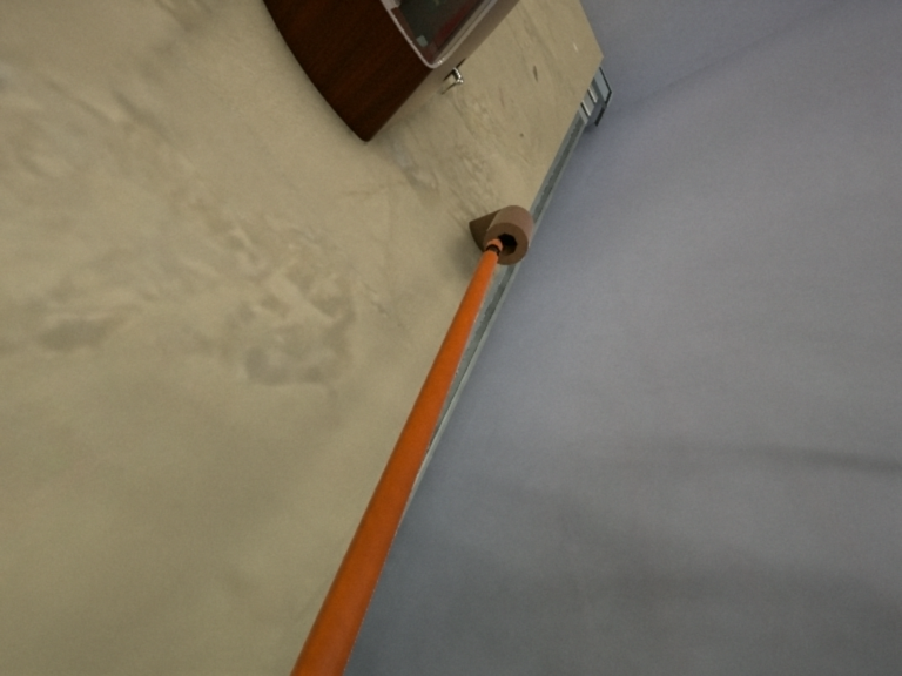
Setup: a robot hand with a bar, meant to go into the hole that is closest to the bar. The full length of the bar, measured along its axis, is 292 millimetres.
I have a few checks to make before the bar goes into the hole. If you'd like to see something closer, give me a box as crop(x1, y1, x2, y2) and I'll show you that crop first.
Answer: crop(460, 180, 580, 300)
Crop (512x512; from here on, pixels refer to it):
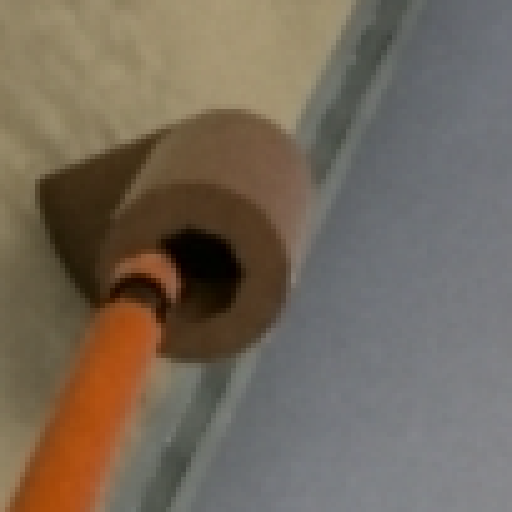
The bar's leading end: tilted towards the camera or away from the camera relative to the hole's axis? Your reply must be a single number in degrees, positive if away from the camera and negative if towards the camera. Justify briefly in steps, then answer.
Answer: If it were straight, the bar would be seen about 22° from end-on
It's seen about 23° from end-on
Its rear end leans 23 - 22 = 1° away from the camera, so its leading end points towards the camera
Answer: -1
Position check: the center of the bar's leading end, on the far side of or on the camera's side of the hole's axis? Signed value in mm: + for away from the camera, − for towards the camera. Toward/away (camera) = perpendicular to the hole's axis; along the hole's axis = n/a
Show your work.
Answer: Leading end at (154, 265), hole at (192, 275)
Gap along the axis ≈ 10.8 mm
Pushed straight in, it lands at (166, 240)
Its miss has a component of 22.3 px towards the camera
Scale that way ≈ 6.29 px/mm
Offset = 22.3 / 6.29 = 3.5 mm
Answer: -3.5
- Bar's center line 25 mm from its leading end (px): (125, 335)
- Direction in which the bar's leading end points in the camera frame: [0.25, -0.57, 0.78]
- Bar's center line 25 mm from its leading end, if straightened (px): (122, 331)
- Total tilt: 2°
